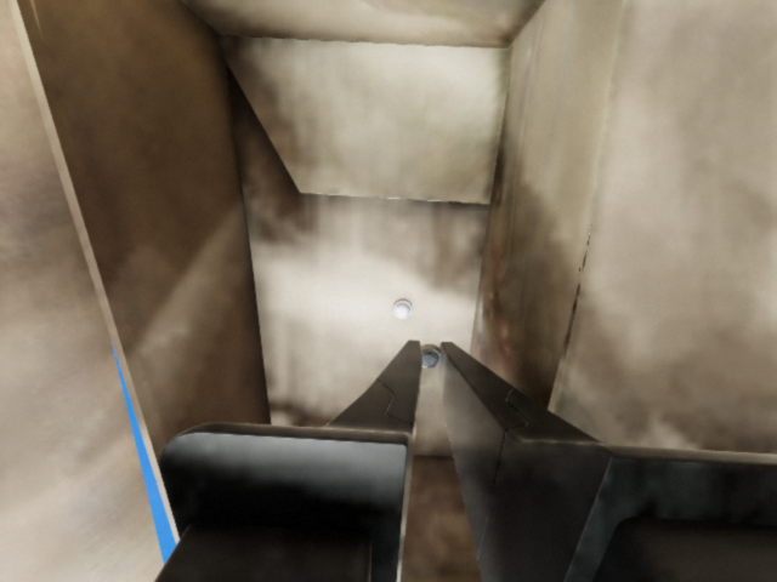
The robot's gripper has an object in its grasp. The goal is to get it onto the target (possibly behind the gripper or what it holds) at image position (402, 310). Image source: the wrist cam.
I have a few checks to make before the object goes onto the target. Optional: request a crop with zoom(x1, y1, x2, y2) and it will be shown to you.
zoom(360, 270, 490, 400)
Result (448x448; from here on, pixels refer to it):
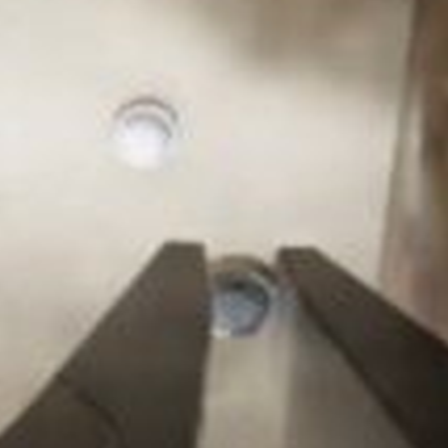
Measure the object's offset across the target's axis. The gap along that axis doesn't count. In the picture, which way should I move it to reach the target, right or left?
left
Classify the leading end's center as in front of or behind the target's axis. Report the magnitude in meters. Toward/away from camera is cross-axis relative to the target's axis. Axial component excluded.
0.0060 m behind
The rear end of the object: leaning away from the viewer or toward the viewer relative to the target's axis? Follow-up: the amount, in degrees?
Unclear from this view: probably between 21 deg toward and 16 deg away. A closer look or another angle would help.
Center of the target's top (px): (145, 138)
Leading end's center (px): (234, 287)
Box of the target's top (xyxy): [112, 106, 178, 168]
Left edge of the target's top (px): (111, 142)
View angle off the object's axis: 36 deg
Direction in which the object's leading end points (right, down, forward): [0.04, -0.42, 0.91]
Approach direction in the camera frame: [0.01, -0.33, 0.94]
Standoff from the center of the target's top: 0.0284 m
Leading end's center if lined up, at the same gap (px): (153, 246)
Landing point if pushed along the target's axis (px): (210, 172)
